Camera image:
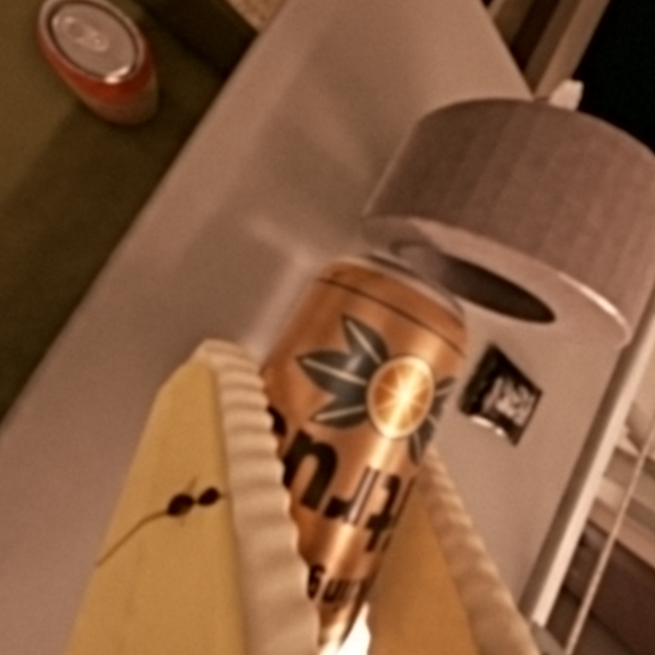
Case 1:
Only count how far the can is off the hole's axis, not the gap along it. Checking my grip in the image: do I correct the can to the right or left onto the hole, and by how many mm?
Right, 24.5 mm
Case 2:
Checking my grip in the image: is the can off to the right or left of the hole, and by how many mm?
Left, 24.5 mm
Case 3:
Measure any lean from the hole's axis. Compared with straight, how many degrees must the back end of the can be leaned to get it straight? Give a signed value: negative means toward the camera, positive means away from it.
+8°
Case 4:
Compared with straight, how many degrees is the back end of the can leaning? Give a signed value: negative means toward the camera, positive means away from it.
-8°
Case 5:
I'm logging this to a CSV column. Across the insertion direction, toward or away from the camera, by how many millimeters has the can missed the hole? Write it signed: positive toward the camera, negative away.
7.2
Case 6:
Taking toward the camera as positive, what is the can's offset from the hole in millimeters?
7.2 mm
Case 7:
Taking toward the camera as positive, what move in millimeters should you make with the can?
-7.2 mm
